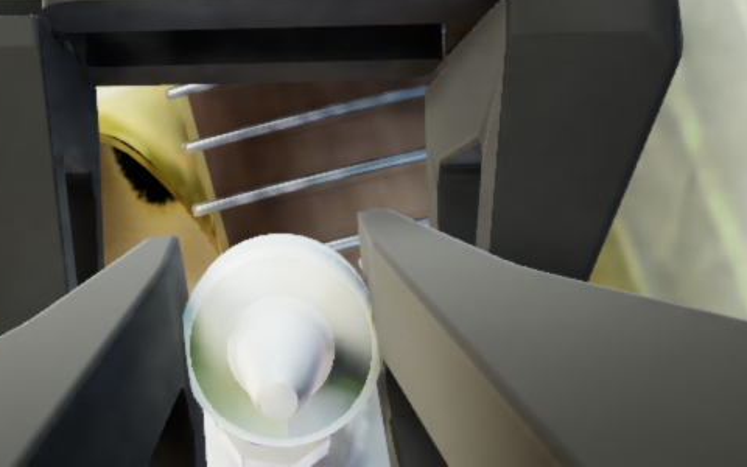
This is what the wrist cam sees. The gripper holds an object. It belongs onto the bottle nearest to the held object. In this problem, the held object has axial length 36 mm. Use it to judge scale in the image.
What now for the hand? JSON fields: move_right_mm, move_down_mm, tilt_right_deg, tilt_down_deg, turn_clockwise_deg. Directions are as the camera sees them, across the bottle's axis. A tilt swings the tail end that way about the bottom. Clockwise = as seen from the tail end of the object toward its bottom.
{"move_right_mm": -0.3, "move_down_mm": 2.4, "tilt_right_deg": 2, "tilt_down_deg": -23, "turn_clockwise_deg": 0}
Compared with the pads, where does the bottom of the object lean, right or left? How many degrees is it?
right, 0.2°
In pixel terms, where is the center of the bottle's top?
(276, 401)
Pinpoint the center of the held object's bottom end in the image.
(281, 328)
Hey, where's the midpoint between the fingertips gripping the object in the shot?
(276, 290)
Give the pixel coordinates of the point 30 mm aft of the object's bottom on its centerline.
(279, 387)
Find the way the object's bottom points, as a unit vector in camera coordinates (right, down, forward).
[0.06, 0.04, 1.00]
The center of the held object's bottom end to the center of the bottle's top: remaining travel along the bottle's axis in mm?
Can't tell exactly from nearly end-on: roughly 6 to 21 mm. A side view would settle it.
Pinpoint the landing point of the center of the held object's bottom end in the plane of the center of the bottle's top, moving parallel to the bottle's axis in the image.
(278, 376)
